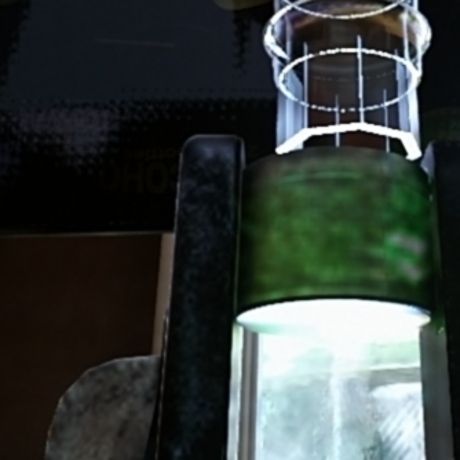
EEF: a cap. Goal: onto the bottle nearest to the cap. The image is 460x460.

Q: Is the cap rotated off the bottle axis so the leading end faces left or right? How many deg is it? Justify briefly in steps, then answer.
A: Leading end at (333, 181)
10 mm back along its center line: (333, 257)
If it were straight, that would be at (334, 257)
The difference has a component of 0.7 px left
At about 7.83 px/mm, that's 0.7 / 7.83 = 0.1 mm
Its tail end leans asin(0.1 / 10) = 1° that way, so its leading end points right
=> 1° right
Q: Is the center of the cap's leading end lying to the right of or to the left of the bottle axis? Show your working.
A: Leading end at (333, 181), bottle at (349, 152)
Gap along the axis ≈ 5.8 mm
Pushed straight on, it lands at (332, 140)
Its miss has a component of 16.5 px left
Scale that way ≈ 7.12 px/mm
Offset = 16.5 / 7.12 = 2.3 mm
=> left
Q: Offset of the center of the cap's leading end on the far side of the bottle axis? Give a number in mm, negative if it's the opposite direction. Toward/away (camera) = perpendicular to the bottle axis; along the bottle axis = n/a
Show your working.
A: Leading end at (333, 181), bottle at (349, 152)
Gap along the axis ≈ 5.8 mm
Pushed straight on, it lands at (332, 140)
Its miss has a component of 12.8 px to the near side
Scale that way ≈ 2.7 px/mm
Offset = 12.8 / 2.7 = 4.7 mm
=> -4.7
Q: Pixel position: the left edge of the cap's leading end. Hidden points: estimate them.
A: (237, 182)
